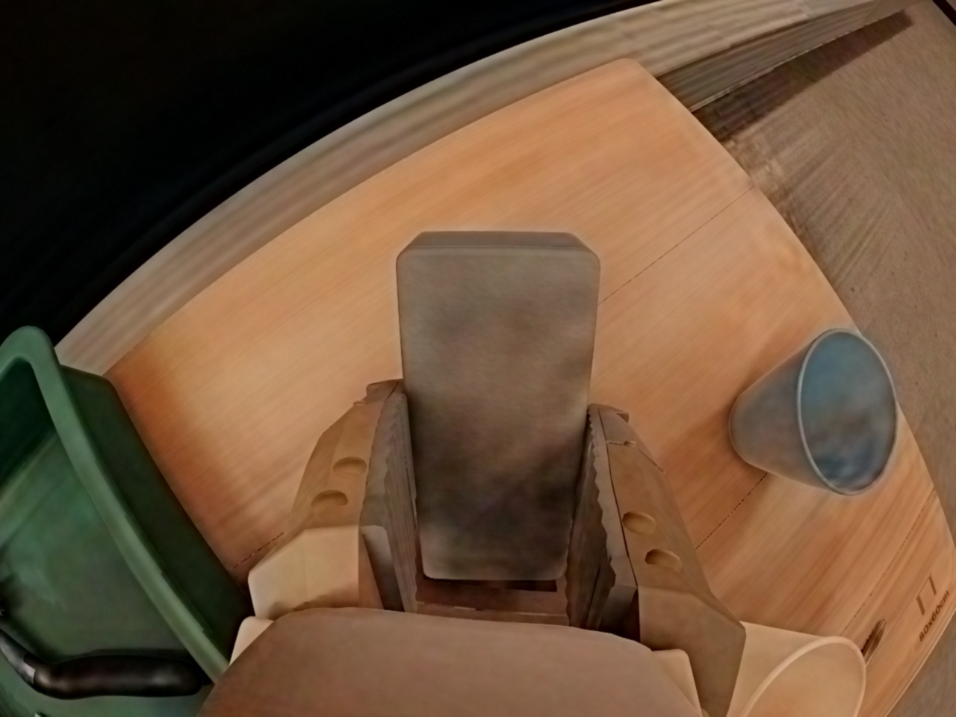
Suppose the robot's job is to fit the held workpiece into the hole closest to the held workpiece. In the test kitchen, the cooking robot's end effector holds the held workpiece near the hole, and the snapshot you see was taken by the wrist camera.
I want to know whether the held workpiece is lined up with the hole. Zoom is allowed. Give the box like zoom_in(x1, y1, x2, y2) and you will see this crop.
zoom_in(290, 137, 870, 717)
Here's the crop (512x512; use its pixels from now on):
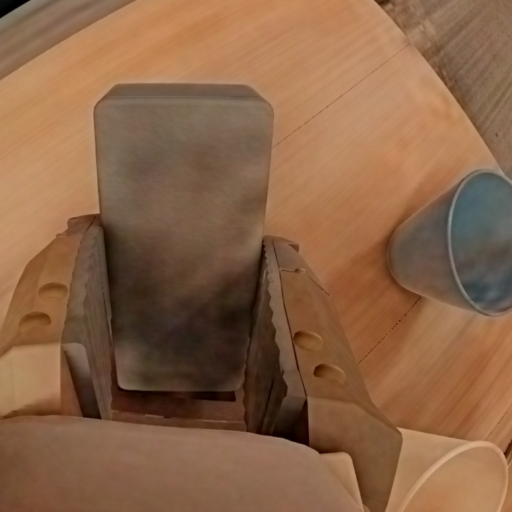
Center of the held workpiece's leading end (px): x=179, y=365
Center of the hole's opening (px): x=177, y=372
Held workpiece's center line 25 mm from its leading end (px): x=180, y=326
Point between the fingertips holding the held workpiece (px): x=183, y=246
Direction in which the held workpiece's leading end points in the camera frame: [0.00, 0.92, 0.40]
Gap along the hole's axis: 7.4 mm
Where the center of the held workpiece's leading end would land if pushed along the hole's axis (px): x=176, y=377

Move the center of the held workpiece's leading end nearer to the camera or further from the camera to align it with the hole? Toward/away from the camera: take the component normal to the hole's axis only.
Further

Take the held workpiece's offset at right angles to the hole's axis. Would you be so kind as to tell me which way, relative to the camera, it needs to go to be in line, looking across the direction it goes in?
Away from the camera

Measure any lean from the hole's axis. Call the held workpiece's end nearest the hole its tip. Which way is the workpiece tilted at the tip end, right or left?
Right

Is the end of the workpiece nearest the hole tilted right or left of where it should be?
right

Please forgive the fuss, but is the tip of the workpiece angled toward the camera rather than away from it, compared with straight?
No

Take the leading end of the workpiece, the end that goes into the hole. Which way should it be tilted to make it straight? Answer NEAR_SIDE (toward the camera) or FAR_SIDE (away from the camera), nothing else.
NEAR_SIDE
